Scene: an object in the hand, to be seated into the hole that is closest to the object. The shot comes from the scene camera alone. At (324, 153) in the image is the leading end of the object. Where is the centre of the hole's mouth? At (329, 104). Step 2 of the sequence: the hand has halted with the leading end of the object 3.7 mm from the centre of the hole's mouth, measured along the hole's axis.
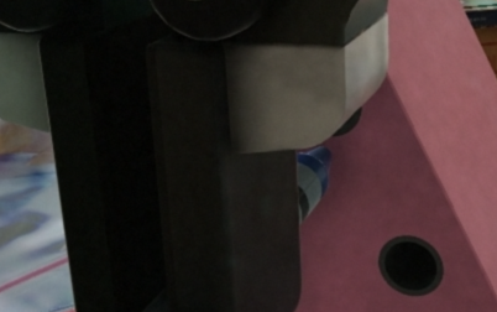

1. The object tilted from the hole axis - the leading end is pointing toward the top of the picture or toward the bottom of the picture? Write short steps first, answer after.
Leading end at (324, 153)
10 mm back along its center line: (303, 178)
If it were straight, that would be at (302, 175)
The difference has a component of 2.9 px toward the bottom of the picture
At about 6.1 px/mm, that's 2.9 / 6.1 = 0.5 mm
Its rear end leans asin(0.5 / 10) = 3° that way, so its leading end points toward the top of the picture
Answer: up
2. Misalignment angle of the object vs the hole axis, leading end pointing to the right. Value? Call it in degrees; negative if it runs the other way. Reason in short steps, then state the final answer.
Leading end at (324, 153)
10 mm back along its center line: (303, 178)
If it were straight, that would be at (302, 175)
The difference has a component of 0.9 px to the right
At about 6.23 px/mm, that's 0.9 / 6.23 = 0.1 mm
Its rear end leans asin(0.1 / 10) = 1° that way, so its leading end points to the left
Answer: -1
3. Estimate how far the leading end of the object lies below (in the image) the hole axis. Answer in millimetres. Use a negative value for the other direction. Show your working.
Leading end at (324, 153), hole at (329, 104)
Gap along the axis ≈ 3.7 mm
Pushed straight in, it lands at (331, 146)
Its miss has a component of 41.7 px toward the bottom of the picture
Scale that way ≈ 5.78 px/mm
Offset = 41.7 / 5.78 = 7.2 mm
Answer: 7.2
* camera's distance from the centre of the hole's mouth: 14.8 cm
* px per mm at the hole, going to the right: 5.9
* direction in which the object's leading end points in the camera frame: [0.37, -0.36, 0.86]
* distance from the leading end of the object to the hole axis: 7.3 mm
